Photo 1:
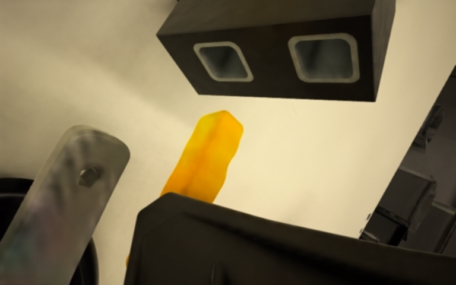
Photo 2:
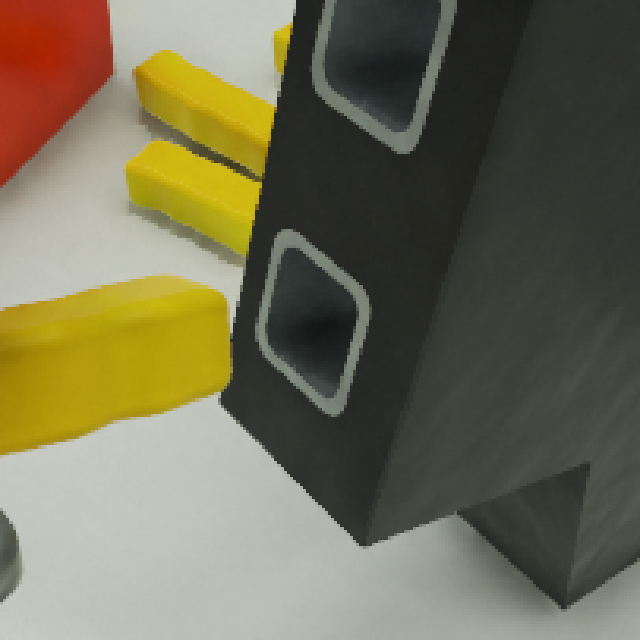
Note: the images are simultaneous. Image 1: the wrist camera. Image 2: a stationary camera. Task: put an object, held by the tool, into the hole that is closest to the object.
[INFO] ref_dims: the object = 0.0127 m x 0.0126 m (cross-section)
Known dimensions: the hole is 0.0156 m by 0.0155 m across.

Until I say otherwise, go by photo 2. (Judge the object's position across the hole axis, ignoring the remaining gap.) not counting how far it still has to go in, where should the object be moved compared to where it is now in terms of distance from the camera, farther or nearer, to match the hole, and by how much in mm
farther, 8.9 mm

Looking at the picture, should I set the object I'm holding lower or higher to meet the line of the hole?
lower

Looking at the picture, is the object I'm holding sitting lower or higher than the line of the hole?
higher

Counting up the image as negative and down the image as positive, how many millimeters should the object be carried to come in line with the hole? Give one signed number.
+2.1 mm

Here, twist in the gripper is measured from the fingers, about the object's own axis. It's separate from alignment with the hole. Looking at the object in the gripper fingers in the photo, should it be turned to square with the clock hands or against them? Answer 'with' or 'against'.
with

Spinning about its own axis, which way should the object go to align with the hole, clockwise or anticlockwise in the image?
It should go clockwise.

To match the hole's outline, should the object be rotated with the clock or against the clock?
with
